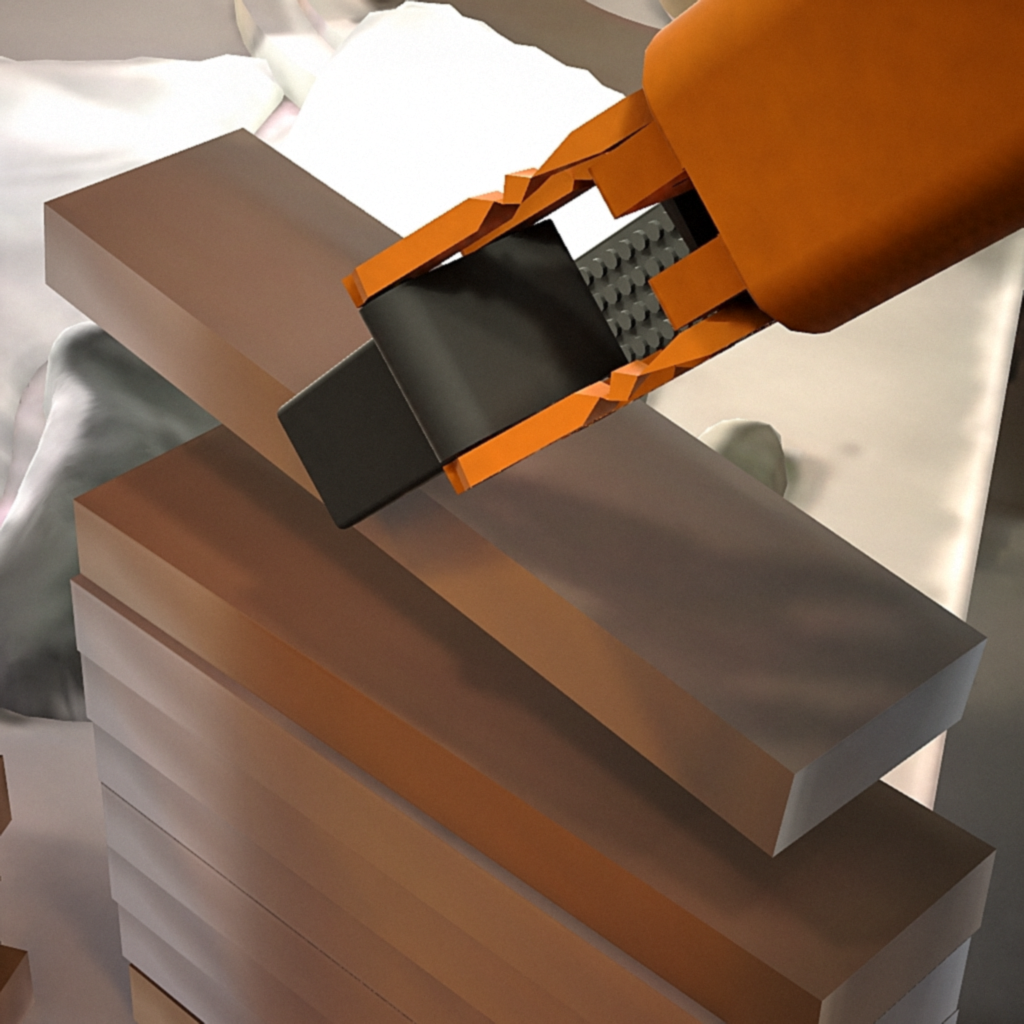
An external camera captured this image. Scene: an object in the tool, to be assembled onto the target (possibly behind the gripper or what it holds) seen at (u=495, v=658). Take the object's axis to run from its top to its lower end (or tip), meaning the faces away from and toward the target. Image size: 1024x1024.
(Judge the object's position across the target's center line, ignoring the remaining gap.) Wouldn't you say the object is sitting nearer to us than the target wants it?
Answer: No

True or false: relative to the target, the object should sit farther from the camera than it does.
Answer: False

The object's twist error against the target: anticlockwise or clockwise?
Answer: The twist error is clockwise.

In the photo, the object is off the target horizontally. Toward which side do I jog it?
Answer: The right side

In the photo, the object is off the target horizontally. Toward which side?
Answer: The left side

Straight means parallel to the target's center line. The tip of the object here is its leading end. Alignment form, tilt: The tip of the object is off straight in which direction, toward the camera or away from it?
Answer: The tip is off straight by 4° away from the camera.

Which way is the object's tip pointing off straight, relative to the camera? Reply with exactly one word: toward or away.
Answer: away

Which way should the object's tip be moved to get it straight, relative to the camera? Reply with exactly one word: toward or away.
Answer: toward

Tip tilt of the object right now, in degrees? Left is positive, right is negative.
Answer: +5°
